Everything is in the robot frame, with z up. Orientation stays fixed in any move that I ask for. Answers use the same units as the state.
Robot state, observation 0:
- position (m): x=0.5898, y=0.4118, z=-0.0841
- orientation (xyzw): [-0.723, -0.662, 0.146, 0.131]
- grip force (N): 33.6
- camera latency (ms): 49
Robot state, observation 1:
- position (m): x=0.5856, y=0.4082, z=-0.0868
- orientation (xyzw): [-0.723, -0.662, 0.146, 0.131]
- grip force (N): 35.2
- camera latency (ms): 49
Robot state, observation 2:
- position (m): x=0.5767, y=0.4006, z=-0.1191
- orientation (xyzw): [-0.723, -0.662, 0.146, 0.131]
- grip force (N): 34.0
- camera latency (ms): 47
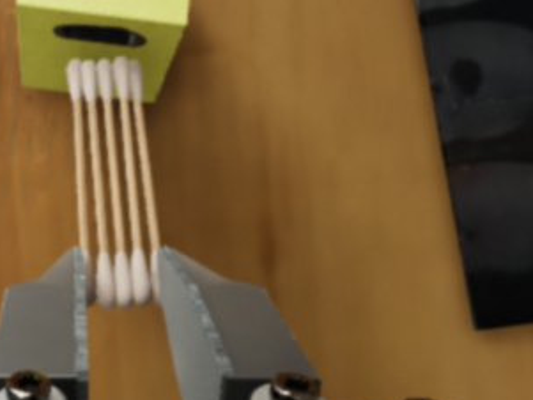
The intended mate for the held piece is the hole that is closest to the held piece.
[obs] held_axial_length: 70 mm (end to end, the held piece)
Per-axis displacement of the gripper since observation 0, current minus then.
x=-0.0131, y=-0.0112, z=-0.0350

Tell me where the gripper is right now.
x=0.5767, y=0.4006, z=-0.1191
